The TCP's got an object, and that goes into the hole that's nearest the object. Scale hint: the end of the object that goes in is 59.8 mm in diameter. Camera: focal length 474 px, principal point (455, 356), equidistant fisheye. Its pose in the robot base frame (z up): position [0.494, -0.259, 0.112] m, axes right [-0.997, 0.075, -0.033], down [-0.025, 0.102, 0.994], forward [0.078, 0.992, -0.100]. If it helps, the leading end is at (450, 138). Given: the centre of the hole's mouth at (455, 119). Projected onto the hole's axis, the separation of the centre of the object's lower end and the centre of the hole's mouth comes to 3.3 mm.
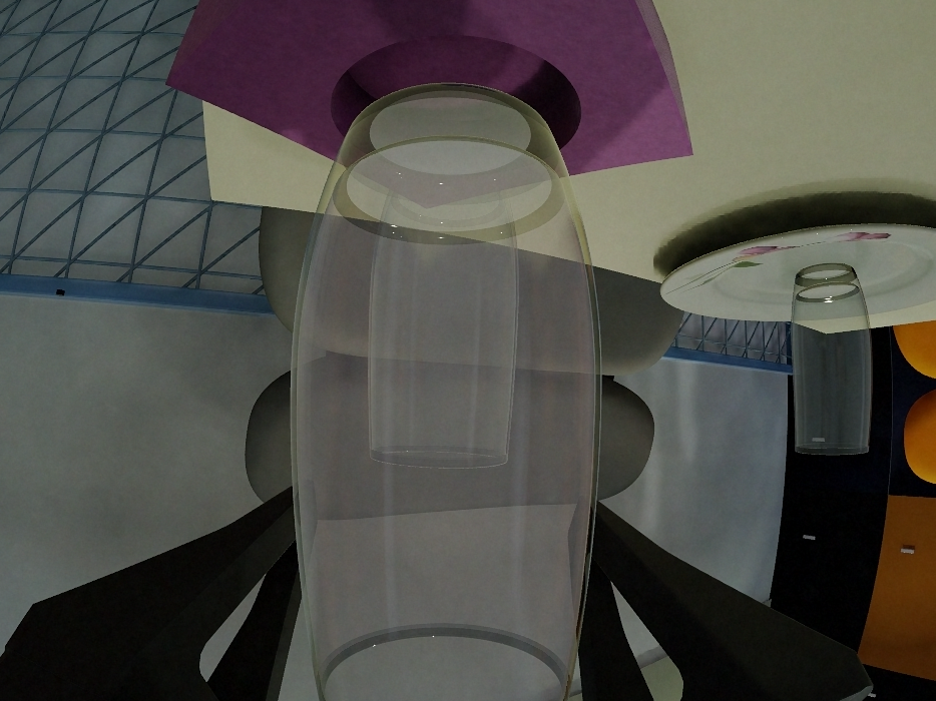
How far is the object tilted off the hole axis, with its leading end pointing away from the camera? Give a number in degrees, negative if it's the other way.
0
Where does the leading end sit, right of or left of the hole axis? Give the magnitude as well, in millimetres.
1 mm left
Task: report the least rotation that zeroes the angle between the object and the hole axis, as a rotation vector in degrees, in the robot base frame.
[0, 1, 0]
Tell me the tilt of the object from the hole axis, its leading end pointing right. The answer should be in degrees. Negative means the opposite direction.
-1
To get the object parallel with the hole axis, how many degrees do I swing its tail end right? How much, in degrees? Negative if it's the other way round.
-1
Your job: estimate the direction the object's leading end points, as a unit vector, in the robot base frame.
[0.02, 0.00, -1.00]
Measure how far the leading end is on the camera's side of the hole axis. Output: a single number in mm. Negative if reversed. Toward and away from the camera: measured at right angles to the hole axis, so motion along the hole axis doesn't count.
-4
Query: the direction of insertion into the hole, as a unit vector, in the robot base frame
[0.00, 0.00, -1.00]
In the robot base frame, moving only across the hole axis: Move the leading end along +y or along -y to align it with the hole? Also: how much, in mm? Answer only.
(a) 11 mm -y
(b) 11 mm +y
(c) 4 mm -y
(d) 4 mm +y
c
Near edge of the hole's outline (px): (459, 35)
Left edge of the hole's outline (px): (332, 119)
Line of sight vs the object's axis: 58°
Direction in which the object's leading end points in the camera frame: [0.01, -0.99, 0.10]
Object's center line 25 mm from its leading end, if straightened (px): (446, 228)
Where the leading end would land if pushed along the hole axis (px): (450, 127)
